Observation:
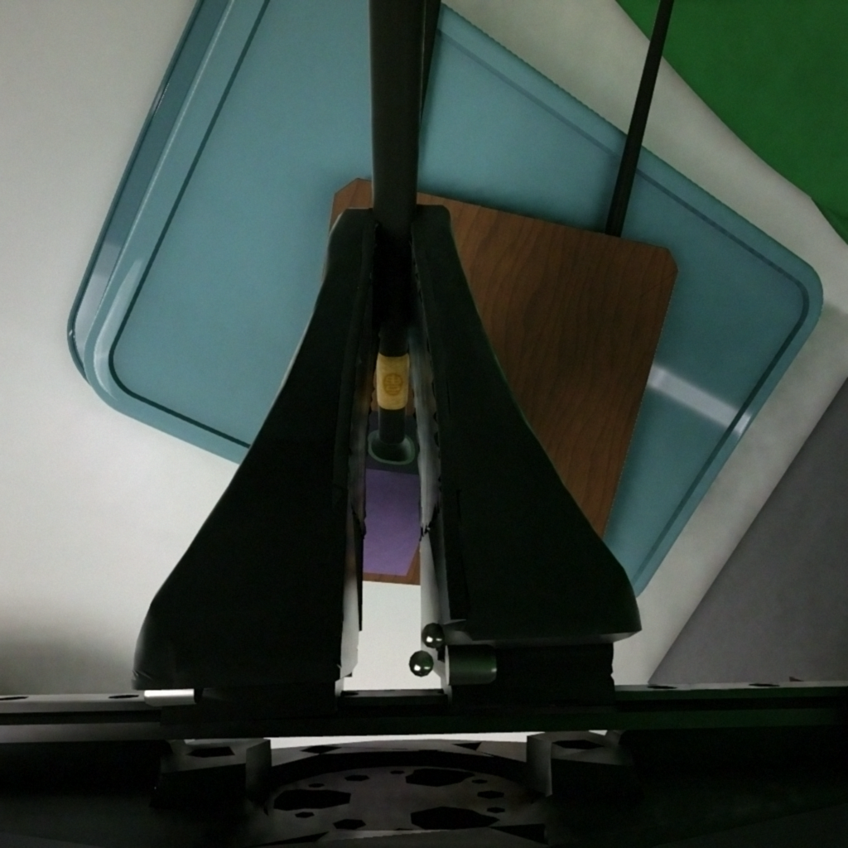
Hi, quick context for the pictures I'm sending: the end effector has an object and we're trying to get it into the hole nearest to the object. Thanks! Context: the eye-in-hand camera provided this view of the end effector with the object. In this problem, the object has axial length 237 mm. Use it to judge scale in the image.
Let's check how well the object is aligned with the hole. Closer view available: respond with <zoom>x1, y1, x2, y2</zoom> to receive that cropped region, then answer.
<zoom>330, 350, 460, 480</zoom>
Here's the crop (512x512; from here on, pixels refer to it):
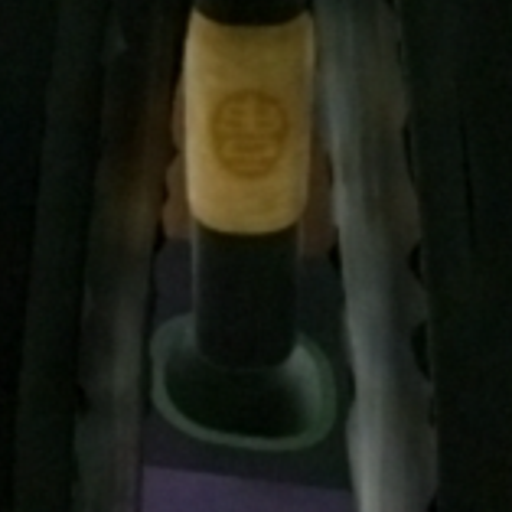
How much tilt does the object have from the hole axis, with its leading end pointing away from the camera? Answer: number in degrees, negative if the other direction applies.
19
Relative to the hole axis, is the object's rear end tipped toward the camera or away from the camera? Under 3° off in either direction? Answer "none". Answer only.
toward
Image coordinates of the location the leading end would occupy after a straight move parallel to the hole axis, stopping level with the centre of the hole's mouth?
(237, 362)
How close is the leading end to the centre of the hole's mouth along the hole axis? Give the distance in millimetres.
3 mm
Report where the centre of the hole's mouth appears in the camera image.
(242, 379)
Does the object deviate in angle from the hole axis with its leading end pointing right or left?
right
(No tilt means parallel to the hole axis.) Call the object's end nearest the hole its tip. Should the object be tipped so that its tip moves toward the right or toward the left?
Its tip should move toward the left.
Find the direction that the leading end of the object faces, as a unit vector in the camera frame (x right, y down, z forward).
[-0.05, 0.52, 0.85]
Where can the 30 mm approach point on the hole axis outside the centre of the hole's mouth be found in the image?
(352, 10)
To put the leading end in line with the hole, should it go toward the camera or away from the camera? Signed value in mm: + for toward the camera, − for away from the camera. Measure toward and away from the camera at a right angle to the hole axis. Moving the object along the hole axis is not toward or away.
1
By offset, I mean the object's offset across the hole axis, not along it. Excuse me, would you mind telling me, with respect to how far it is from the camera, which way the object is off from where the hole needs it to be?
Too far from the camera
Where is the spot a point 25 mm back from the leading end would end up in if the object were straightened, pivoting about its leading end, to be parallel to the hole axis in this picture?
(335, 25)
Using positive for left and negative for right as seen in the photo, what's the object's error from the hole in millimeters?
+1 mm
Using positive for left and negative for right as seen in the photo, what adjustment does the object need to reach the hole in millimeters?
-1 mm
